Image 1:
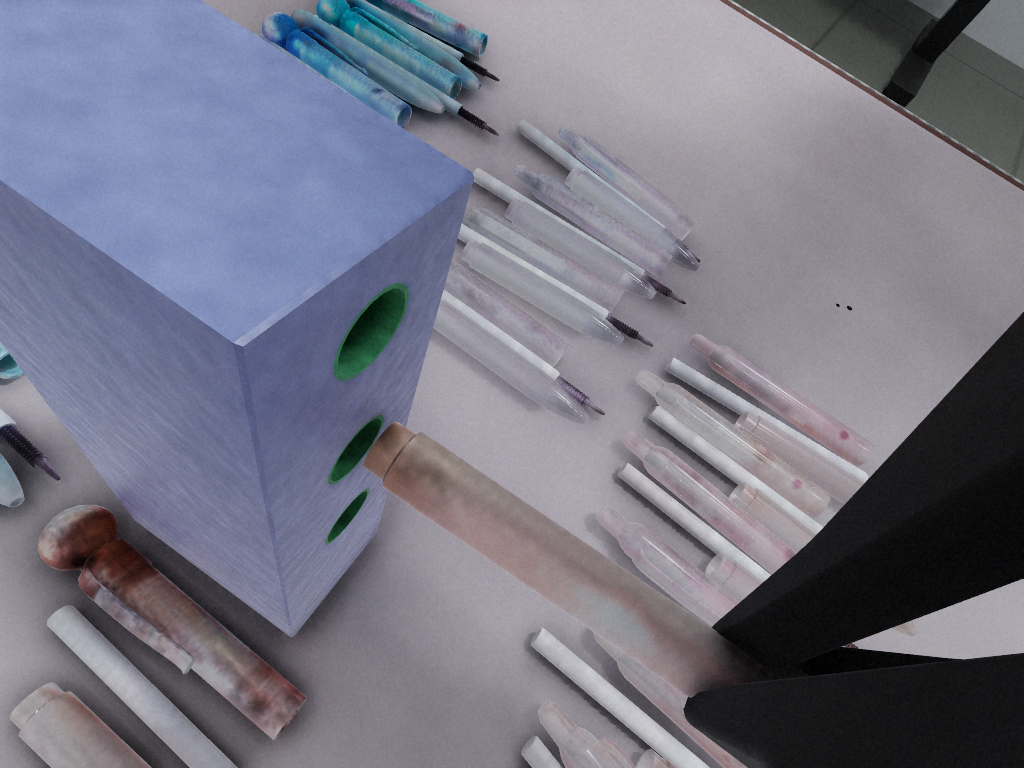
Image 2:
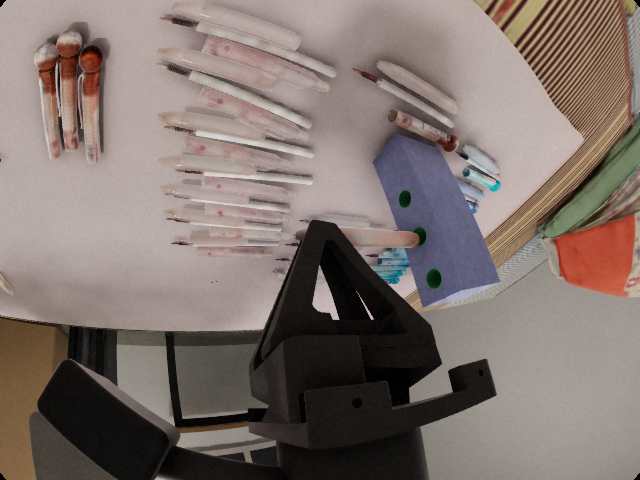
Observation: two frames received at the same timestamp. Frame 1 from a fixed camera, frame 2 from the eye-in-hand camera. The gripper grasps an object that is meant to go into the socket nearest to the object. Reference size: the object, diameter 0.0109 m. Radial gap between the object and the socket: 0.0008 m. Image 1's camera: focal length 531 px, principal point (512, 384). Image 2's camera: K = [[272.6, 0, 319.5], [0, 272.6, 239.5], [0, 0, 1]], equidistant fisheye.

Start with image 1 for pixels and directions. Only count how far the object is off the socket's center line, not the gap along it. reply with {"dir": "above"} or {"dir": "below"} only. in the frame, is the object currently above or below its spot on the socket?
{"dir": "above"}
